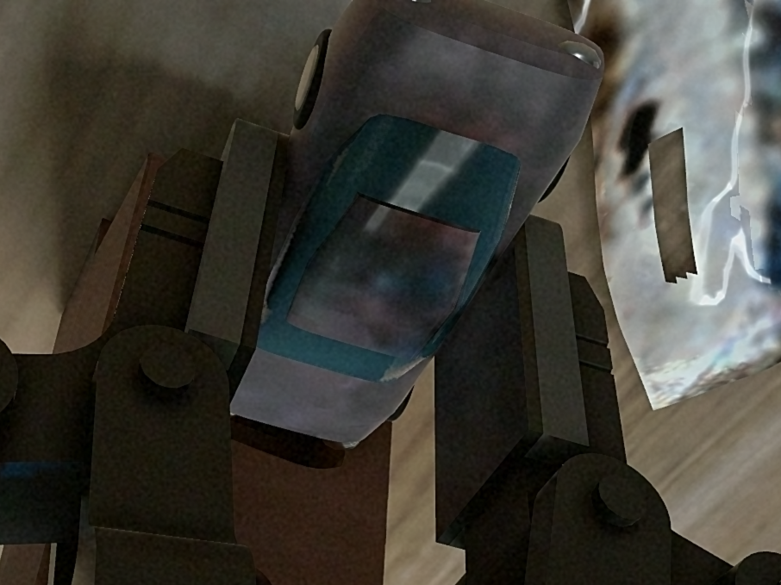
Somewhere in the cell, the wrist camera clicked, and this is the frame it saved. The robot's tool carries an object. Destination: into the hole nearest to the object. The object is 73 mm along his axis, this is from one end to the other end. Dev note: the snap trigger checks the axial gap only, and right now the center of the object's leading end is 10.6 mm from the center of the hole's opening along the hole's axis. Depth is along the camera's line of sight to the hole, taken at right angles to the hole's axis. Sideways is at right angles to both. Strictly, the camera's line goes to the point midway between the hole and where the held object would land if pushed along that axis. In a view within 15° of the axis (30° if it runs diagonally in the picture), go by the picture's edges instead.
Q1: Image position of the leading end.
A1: (276, 419)

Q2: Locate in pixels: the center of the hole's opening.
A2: (263, 413)

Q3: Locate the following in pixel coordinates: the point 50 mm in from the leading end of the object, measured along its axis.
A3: (407, 174)

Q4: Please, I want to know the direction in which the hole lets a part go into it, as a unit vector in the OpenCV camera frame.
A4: [-0.42, 0.49, 0.76]

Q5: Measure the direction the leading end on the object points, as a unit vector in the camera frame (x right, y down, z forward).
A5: [-0.28, 0.57, 0.78]

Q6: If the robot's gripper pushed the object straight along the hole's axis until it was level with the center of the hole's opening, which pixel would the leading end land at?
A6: (246, 452)

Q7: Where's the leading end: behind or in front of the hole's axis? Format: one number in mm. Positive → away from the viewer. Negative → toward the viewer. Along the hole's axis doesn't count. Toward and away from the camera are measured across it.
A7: -8.4

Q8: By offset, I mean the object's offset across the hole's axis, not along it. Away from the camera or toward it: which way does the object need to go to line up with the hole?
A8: away

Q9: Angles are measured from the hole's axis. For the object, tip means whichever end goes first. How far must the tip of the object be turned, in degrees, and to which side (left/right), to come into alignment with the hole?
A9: 9 degrees, left

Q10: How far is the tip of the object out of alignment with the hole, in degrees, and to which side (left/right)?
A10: 9 degrees, right
